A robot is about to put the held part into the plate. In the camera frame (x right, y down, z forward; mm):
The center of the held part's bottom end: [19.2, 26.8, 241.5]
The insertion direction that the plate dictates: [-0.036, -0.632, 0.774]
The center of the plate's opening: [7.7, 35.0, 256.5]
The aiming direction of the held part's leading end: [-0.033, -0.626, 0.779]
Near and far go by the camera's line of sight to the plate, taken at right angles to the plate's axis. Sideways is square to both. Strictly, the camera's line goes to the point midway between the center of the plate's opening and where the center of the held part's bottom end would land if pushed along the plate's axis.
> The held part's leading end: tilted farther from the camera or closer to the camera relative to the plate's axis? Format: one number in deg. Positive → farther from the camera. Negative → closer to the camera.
1
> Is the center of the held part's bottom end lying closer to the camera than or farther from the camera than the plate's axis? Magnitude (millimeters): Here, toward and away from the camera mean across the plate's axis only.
closer, 15 mm
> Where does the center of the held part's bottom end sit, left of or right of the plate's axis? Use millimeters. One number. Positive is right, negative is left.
13
